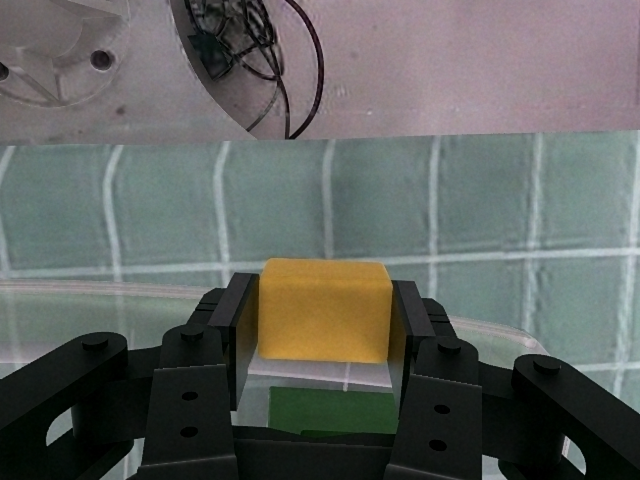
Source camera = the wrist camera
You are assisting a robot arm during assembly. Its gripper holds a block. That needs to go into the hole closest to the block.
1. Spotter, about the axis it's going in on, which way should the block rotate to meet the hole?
Counterclockwise

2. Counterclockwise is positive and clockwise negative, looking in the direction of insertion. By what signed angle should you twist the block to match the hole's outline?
+4°

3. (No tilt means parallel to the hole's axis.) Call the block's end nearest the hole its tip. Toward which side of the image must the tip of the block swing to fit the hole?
Left

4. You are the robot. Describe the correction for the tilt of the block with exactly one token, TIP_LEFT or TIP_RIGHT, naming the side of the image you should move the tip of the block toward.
TIP_LEFT

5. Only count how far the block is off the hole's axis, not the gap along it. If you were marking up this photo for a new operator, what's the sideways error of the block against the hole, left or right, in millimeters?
Left, 15 mm
